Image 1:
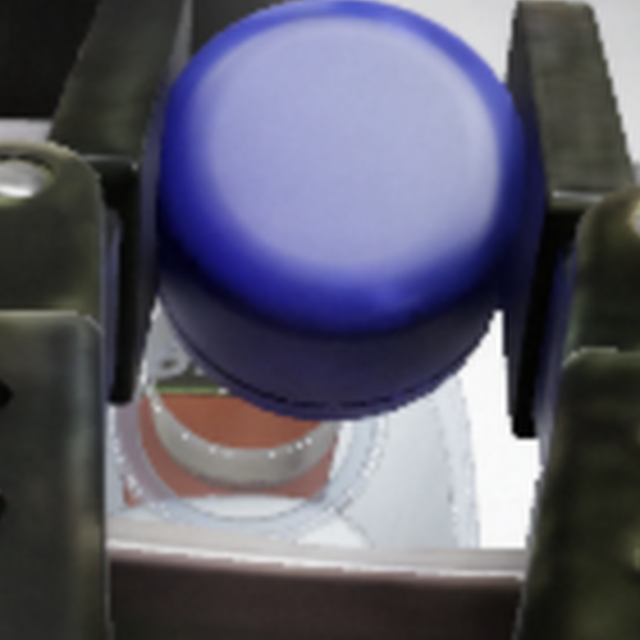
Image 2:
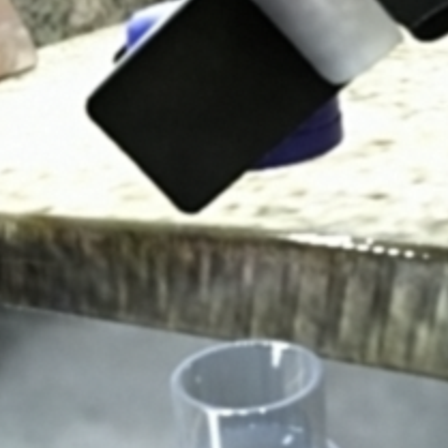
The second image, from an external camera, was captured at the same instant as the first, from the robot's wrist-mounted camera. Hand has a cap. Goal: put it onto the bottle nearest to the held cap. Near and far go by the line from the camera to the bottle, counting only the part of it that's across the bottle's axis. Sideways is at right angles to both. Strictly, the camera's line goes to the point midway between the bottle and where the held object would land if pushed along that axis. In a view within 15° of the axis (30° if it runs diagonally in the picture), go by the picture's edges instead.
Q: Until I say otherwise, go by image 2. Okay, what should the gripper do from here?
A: Move the cap 3.8 mm left and 6.4 mm closer to the camera. Then guide it straight on.
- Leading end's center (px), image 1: x=329, y=257
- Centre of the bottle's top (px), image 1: x=250, y=355
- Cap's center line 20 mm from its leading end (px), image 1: x=340, y=157
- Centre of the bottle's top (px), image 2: x=247, y=375
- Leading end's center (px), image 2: x=244, y=144
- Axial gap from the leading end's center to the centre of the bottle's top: 35.3 mm
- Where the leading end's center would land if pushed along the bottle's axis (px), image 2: x=268, y=355
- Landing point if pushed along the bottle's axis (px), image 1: x=308, y=391
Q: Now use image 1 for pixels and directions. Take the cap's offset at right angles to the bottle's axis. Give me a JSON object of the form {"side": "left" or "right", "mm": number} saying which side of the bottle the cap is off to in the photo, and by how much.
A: {"side": "right", "mm": 6.5}
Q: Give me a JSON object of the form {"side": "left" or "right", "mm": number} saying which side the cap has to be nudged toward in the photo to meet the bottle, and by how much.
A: {"side": "left", "mm": 6.5}
